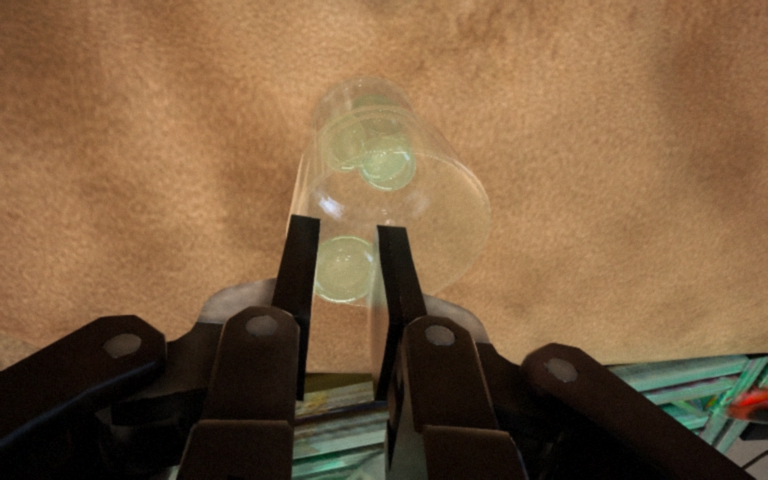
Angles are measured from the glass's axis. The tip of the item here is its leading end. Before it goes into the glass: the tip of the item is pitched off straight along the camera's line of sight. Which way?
Away from the lens
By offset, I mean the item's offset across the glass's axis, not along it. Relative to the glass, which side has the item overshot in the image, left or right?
Left
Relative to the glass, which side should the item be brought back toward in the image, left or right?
Right
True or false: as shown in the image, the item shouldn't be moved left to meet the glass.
True
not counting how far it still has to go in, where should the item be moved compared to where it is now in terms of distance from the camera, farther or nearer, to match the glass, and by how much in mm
nearer, 2.6 mm
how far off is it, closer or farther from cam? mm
farther, 2.6 mm
